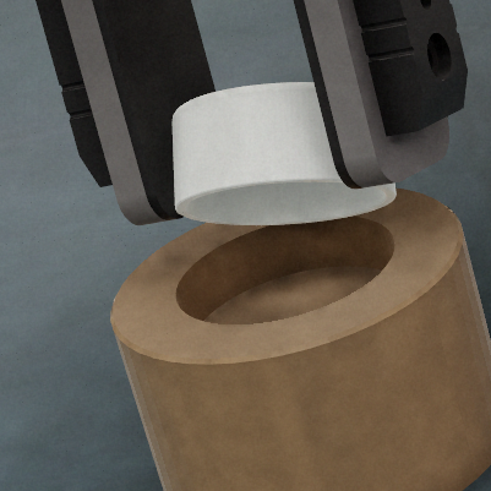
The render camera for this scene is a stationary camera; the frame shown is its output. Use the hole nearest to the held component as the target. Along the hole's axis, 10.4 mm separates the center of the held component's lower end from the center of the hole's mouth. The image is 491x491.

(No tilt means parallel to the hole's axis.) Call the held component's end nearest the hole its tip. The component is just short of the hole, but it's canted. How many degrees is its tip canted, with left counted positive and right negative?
+12°

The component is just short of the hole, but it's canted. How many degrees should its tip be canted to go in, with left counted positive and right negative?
-12°

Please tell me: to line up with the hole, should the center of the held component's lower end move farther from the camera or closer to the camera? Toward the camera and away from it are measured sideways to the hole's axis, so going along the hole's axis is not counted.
Farther

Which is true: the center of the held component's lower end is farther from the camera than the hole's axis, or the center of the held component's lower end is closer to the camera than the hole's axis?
Closer

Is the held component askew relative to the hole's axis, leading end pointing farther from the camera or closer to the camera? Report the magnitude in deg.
Closer, 35 deg
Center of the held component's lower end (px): [285, 203]
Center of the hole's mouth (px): [284, 268]
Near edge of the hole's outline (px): [297, 315]
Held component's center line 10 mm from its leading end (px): [281, 133]
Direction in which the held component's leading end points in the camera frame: [0.07, 0.99, -0.15]
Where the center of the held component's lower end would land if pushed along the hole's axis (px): [304, 268]
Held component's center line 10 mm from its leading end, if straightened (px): [268, 139]
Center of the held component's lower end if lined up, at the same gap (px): [266, 203]
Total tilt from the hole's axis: 37 deg
